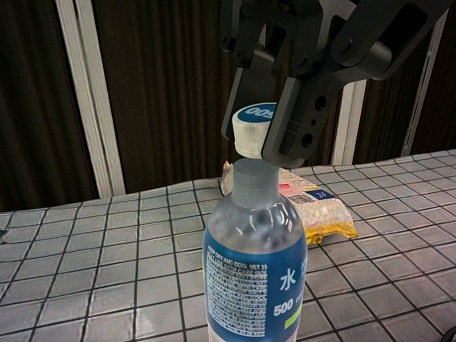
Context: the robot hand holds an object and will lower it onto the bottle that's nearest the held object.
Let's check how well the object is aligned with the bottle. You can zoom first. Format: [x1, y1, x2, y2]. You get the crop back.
[210, 90, 330, 210]
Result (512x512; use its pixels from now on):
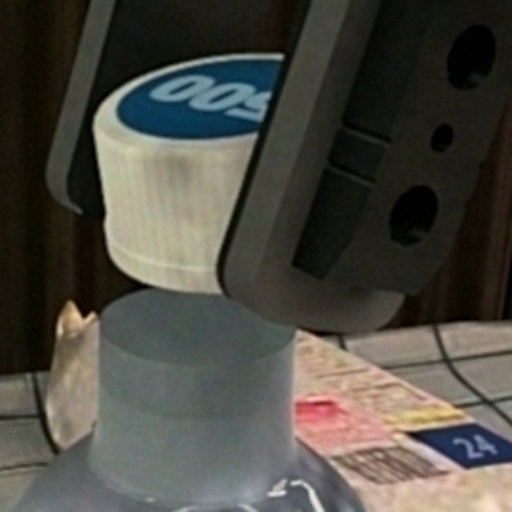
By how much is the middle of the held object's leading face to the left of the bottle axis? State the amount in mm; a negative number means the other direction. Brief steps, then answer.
Bottom at x=236, y=230, bottle at x=197, y=322
Gap along the axis ≈ 13.3 mm
Pushed straight on, it lands at x=232, y=329
Its miss has a component of 35.6 px to the right
Scale that way ≈ 8.0 px/mm
Offset = 35.6 / 8.0 = 4.4 mm
Final answer: -4.4
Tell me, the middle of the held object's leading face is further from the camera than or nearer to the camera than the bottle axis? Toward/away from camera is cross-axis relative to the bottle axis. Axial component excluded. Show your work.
Bottom at x=236, y=230, bottle at x=197, y=322
Gap along the axis ≈ 13.3 mm
Pushed straight on, it lands at x=232, y=329
Its miss has a component of 6.0 px nearer to the camera
Scale that way ≈ 3.28 px/mm
Offset = 6.0 / 3.28 = 1.8 mm
Final answer: nearer
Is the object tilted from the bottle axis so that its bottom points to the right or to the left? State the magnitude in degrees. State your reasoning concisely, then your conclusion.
Bottom at x=236, y=230
10 mm back along its center line: x=229, y=153
If it were straight, that would be at x=240, y=150
The difference has a component of 10.9 px to the left
At about 8.61 px/mm, that's 10.9 / 8.61 = 1.3 mm
Its tail end leans asin(1.3 / 10) = 7° that way, so its bottom points to the right
Final answer: right, 7°
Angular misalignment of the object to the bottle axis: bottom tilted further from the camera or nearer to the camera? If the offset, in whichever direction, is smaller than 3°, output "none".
further
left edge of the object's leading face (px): x=109, y=241
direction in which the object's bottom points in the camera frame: [0.15, 0.85, 0.51]
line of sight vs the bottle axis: 66°
